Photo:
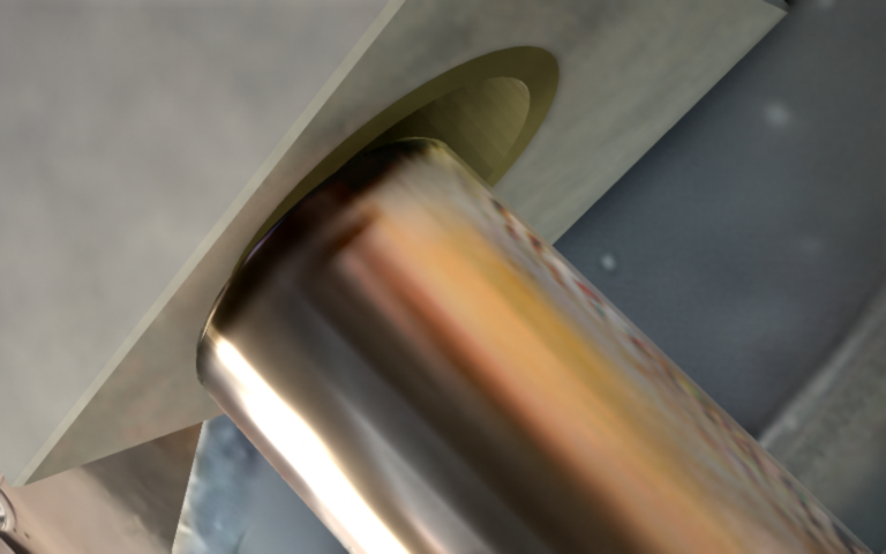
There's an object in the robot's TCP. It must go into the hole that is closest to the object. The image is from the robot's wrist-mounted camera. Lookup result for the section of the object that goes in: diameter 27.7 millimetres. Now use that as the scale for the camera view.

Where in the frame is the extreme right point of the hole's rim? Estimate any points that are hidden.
(530,96)

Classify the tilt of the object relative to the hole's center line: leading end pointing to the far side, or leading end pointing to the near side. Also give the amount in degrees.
0.5° to the far side

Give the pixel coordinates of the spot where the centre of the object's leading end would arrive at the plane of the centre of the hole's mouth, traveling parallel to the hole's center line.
(304,238)

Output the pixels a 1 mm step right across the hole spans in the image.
11.3

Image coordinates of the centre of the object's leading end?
(323,262)

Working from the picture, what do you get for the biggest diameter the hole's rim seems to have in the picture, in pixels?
341

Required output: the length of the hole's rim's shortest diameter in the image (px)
110

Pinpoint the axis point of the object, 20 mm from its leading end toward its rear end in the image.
(499,439)

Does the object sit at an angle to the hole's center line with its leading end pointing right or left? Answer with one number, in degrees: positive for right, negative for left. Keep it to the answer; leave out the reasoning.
-6.8

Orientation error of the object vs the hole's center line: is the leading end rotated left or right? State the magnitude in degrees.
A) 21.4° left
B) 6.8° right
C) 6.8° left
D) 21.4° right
C

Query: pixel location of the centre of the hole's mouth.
(398,201)

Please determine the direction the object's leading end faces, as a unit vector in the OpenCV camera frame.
[-0.70, -0.67, 0.24]

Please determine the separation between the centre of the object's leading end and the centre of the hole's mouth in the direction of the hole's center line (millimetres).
2.6

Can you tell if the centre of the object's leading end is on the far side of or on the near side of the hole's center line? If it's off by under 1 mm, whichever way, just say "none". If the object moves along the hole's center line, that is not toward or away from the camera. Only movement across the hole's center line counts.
Near side

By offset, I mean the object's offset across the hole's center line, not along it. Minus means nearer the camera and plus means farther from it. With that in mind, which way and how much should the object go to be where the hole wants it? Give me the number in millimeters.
+7.4 mm

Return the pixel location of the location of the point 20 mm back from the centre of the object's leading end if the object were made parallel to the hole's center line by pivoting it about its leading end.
(476,460)

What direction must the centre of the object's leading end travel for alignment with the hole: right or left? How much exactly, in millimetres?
8.2 mm right

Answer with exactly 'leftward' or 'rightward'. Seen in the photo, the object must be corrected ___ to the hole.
rightward

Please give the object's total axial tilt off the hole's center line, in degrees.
6.8
